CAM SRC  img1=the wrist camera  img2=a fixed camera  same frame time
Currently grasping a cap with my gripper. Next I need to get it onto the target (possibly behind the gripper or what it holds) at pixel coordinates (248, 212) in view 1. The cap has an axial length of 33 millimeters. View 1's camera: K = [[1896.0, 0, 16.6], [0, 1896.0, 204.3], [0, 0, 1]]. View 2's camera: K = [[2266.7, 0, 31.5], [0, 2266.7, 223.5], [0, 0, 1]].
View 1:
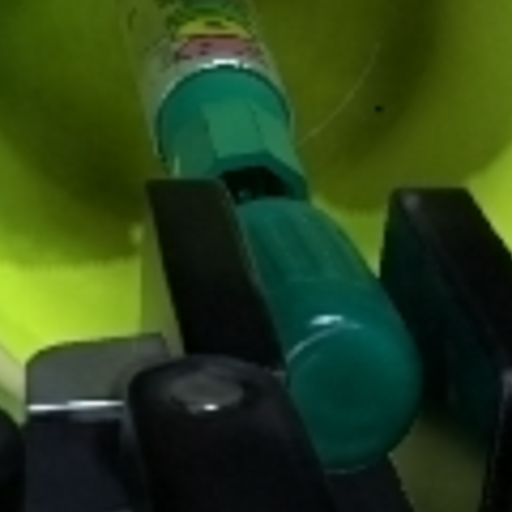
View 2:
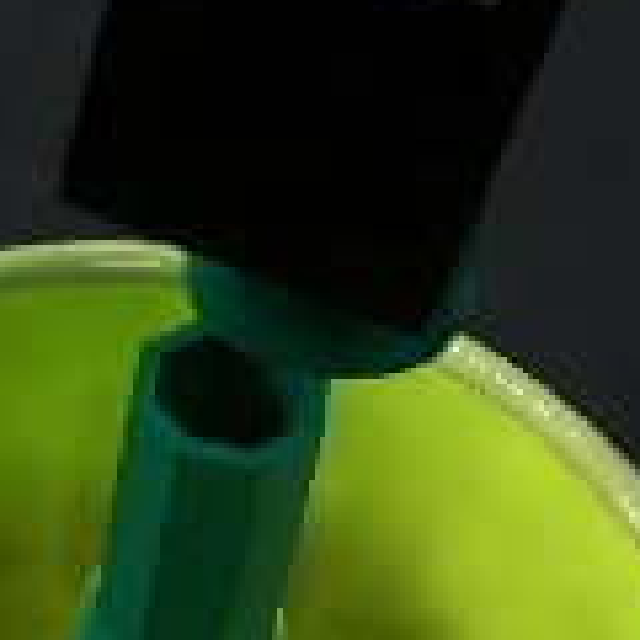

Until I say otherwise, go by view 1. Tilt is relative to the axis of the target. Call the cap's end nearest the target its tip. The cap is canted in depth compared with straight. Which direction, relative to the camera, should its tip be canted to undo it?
Toward the camera

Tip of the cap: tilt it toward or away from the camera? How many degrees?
Toward, 3°

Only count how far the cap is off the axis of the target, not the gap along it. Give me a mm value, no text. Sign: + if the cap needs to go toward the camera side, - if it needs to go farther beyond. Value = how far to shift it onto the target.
5

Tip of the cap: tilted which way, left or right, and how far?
4° to the left

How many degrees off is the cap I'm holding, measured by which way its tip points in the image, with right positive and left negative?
-4°
